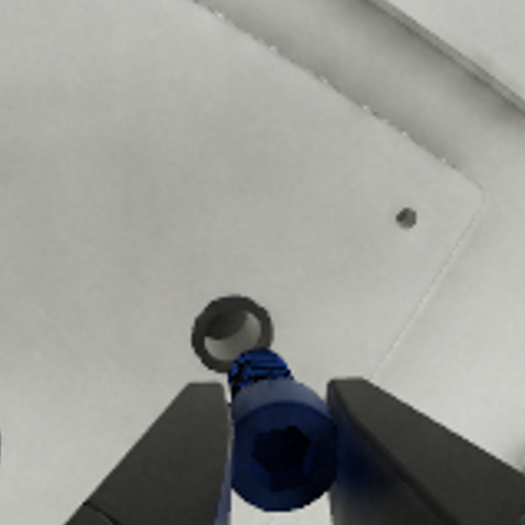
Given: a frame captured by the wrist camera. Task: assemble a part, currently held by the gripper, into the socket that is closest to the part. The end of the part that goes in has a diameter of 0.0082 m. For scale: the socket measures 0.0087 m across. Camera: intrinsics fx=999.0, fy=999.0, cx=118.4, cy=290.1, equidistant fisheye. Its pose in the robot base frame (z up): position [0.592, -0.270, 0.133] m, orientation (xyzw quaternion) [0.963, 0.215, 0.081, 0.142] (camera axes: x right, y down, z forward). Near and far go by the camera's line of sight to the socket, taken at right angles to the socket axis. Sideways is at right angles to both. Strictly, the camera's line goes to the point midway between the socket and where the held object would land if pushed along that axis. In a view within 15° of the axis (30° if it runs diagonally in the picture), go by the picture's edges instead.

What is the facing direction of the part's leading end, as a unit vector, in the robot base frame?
[0.17, -0.03, -0.99]
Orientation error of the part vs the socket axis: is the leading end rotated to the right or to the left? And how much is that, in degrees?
4° right
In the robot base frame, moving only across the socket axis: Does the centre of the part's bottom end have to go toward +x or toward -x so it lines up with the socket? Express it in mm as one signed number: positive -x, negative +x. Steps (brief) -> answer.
Move to the right ≈ -0.3 mm, along [0.56, 0.83, 0.00]
Move away from the viewer ≈ 2.5 mm, along [0.83, -0.56, 0.00]
x: -0.3 × 0.56 + 2.5 × 0.83 = 1.9 mm
Final answer: -1.9
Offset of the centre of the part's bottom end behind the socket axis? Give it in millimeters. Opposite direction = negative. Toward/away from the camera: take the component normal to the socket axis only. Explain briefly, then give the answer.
Leading end at (258, 376), socket at (232, 336)
Gap along the axis ≈ 21.1 mm
Pushed straight in, it lands at (226, 321)
Its miss has a component of 15.4 px toward the viewer
Scale that way ≈ 6.07 px/mm
Offset = 15.4 / 6.07 = 2.5 mm
Final answer: -2.5
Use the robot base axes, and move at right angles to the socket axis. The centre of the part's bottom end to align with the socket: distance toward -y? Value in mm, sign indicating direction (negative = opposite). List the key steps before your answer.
Move to the right ≈ -0.3 mm, along [0.56, 0.83, 0.00]
Move away from the viewer ≈ 2.5 mm, along [0.83, -0.56, 0.00]
y: -0.3 × 0.83 + 2.5 × -0.56 = -1.6 mm
Final answer: 1.6
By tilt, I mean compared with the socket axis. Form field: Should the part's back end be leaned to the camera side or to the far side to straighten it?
The back end should be leaned 9° to the far side.
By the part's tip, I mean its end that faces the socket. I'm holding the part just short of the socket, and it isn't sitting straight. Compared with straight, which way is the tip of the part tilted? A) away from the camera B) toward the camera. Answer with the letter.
A
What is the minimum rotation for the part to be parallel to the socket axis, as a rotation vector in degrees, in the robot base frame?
[2, 10, 0]
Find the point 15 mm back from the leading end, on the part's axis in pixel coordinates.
(269, 414)
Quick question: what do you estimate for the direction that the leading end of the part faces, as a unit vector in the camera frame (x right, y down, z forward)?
[0.04, -0.22, 0.98]
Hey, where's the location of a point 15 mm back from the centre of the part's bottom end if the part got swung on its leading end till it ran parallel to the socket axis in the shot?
(286, 425)
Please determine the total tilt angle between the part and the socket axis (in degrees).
10
